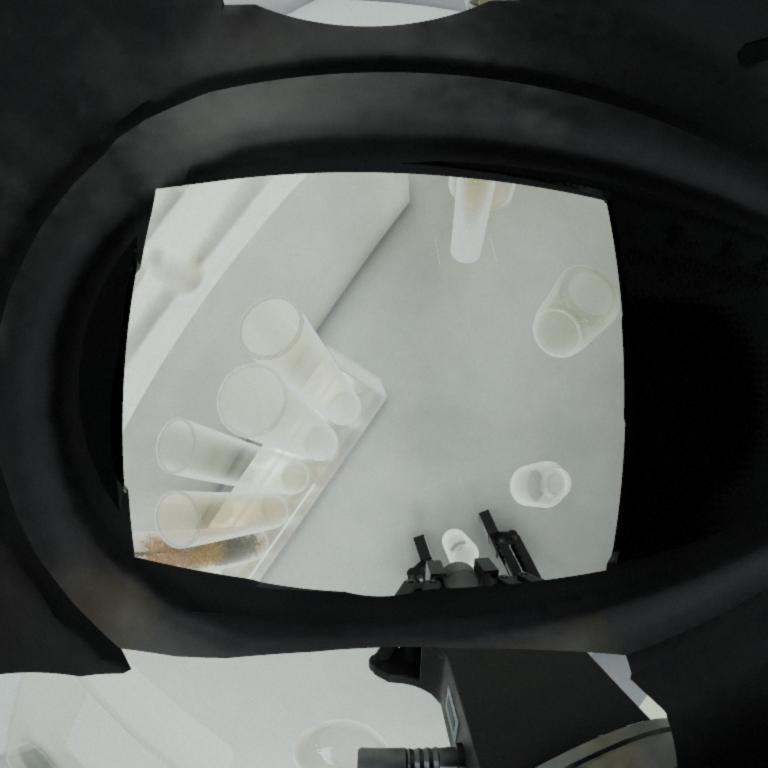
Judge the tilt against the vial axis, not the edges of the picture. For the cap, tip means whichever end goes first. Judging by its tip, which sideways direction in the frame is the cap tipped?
Left

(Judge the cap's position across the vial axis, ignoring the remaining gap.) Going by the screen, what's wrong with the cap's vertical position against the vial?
It's low

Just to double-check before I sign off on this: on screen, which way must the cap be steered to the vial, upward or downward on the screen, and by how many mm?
Upward, 6 mm

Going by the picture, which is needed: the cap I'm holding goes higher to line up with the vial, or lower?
higher

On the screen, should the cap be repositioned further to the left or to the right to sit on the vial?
It should be repositioned further to the right.

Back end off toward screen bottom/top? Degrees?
Toward screen bottom, 13°

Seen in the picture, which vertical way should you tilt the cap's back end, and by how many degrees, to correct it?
Up, 13°

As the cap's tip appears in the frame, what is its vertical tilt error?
Tip tilted up
